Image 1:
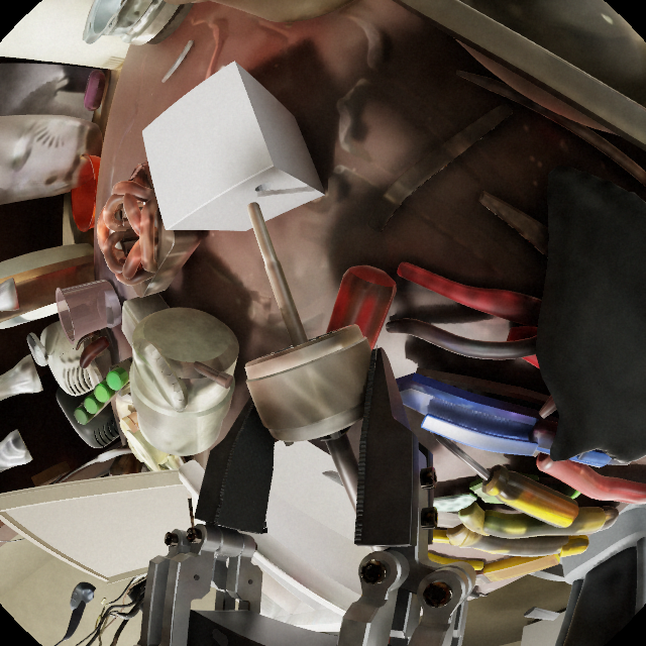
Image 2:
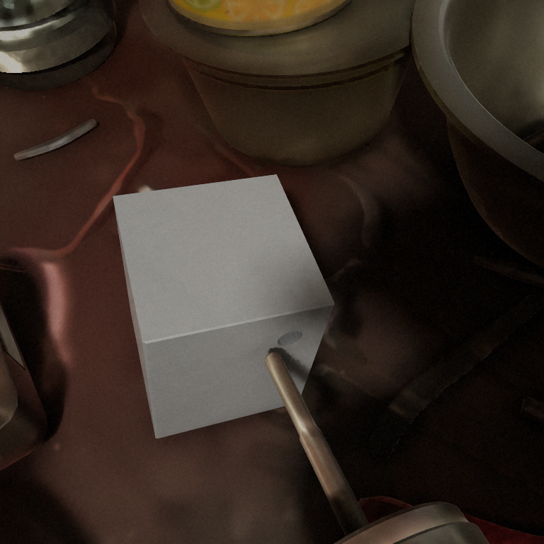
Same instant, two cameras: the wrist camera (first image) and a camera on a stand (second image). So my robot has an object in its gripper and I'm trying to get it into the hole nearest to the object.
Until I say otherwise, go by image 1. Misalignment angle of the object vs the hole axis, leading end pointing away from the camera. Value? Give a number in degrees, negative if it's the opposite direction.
10

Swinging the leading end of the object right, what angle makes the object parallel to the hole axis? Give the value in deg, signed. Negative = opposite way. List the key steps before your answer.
Leading end at (252, 204)
50 mm back along its center line: (296, 332)
If it were straight, that would be at (297, 330)
The difference has a component of 1.3 px left
At about 2.81 px/mm, that's 1.3 / 2.81 = 0.5 mm
Its rear end leans asin(0.5 / 50) = 1° that way, so its leading end points right
Answer: -1

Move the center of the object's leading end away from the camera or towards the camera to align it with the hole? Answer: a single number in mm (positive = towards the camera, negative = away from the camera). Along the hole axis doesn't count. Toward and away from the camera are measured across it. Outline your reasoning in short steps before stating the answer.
Image 1: leading end at (252, 204), hole at (264, 186)
Image 2: leading end at (271, 356), hole at (289, 338)
Let g be the gap along the axis, d the offset away from image 1's camera, and s the offset to the right in image 1
s ≈ -6.3 mm
In image 1 it looks 4.8 mm out along the axis: 0.94 g + 0.33 d + 0.01 s = 4.8
In image 2 it looks -6.4 mm across the axis (right is positive): -0.66 d + 0.75 s = -6.4
Solving: g = 4.3 mm, d = 2.5 mm
Answer: 2.5
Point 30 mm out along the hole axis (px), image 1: (291, 261)
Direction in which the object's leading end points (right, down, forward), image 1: [-0.34, -0.94, 0.02]
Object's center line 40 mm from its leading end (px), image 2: (338, 492)
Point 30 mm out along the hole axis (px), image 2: (328, 440)
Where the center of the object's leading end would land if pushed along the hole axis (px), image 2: (266, 343)
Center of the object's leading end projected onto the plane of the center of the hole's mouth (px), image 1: (248, 194)

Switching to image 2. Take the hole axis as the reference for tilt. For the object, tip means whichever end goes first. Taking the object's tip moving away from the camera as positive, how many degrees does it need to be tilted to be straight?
-8°

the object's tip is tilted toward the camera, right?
no

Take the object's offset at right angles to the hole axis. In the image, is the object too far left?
Yes

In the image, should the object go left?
No
